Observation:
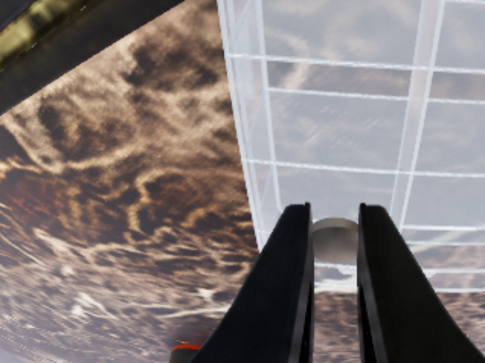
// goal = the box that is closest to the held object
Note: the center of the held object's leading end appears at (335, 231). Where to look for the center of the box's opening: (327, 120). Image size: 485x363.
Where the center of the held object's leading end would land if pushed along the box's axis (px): (336, 223)
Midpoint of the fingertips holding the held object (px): (334, 224)
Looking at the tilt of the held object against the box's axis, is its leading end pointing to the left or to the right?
Left
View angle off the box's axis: 46°
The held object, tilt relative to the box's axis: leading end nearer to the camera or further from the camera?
Further
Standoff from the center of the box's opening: 2.1 mm
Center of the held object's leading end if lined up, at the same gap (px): (326, 129)
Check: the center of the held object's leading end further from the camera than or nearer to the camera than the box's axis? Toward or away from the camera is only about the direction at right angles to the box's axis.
Further
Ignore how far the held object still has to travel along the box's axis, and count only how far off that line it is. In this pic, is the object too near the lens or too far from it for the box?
Too far
